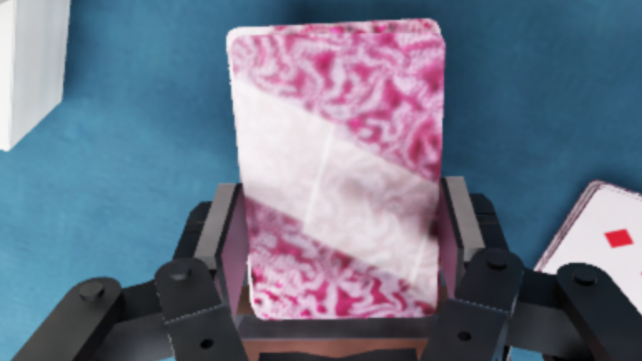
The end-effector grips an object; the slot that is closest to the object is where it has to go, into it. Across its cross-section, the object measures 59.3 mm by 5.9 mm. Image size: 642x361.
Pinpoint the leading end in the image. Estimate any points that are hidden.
[346, 314]
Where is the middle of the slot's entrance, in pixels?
[338, 326]
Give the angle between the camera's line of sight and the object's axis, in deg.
59
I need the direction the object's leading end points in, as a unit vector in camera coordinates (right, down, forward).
[0.03, 0.93, 0.36]
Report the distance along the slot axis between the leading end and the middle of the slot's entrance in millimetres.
1.9 mm
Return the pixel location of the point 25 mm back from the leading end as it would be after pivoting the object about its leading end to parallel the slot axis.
[344, 250]
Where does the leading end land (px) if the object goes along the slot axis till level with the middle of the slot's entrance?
[346, 318]
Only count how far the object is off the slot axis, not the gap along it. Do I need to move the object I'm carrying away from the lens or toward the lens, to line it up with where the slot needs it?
I need to move it toward the lens.
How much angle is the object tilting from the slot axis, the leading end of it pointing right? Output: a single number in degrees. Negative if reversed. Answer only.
0
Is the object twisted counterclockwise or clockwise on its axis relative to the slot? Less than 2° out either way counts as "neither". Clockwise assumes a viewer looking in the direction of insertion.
neither
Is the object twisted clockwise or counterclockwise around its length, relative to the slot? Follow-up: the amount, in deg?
1° counterclockwise
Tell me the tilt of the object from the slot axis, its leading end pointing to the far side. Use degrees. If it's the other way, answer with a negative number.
-11
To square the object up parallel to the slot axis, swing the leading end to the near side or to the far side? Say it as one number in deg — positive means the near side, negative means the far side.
-11
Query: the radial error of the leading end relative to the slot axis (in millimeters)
4.4
